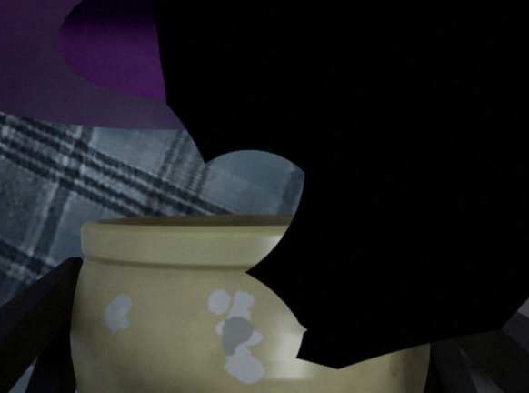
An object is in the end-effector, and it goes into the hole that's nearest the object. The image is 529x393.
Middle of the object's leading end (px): (245, 218)
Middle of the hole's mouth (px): (256, 46)
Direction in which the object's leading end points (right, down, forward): [-0.01, -1.00, 0.01]
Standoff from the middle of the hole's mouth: 34 mm
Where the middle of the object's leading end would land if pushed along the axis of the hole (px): (232, 70)
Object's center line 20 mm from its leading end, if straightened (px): (253, 310)
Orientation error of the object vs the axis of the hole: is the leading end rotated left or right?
Right
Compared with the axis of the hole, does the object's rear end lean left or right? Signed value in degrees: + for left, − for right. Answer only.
5
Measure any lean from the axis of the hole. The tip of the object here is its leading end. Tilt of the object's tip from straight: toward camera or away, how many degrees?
Toward, 5°
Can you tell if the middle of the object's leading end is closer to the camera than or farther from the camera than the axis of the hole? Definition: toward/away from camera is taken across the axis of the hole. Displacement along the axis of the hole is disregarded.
Farther
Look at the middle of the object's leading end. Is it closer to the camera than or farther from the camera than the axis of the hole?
Farther
